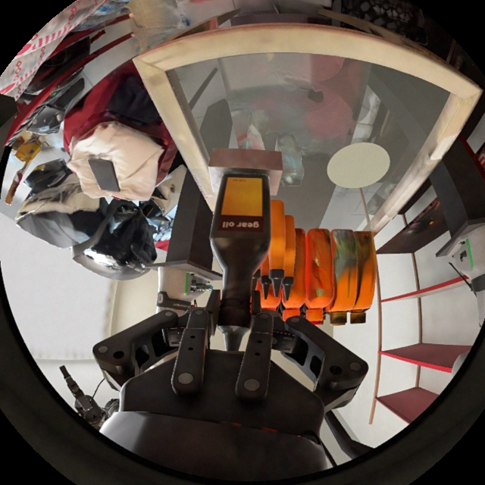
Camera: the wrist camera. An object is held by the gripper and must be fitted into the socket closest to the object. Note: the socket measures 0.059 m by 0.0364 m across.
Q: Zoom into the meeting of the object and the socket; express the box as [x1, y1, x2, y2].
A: [130, 110, 350, 330]
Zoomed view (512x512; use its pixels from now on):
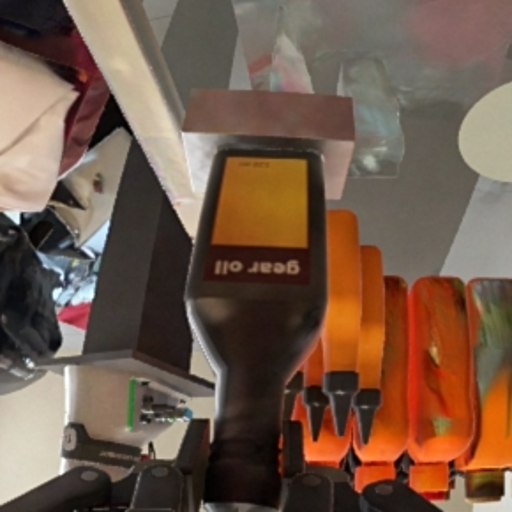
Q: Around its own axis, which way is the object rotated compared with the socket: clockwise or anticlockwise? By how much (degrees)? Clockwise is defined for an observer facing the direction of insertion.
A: 2° anticlockwise
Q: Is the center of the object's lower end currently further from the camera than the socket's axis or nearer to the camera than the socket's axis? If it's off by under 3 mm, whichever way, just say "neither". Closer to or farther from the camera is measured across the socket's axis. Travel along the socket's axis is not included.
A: neither
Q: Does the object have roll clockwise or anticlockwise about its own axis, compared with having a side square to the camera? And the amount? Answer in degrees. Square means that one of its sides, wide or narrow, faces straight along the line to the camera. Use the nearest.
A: 4° anticlockwise
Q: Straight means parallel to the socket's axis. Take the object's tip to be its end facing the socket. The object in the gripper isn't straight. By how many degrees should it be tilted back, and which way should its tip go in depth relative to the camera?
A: 13°, tip toward the camera
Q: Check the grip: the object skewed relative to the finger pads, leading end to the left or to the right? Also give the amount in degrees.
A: 1° right
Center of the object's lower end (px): (267, 172)
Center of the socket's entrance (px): (267, 167)
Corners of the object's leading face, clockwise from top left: (214, 146), (322, 149), (317, 196), (218, 193)
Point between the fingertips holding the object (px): (245, 443)
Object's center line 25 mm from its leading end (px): (265, 203)
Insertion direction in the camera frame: [0.06, -0.93, 0.37]
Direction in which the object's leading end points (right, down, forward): [0.06, -0.82, 0.57]
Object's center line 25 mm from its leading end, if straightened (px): (265, 210)
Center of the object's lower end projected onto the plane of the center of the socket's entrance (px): (268, 167)
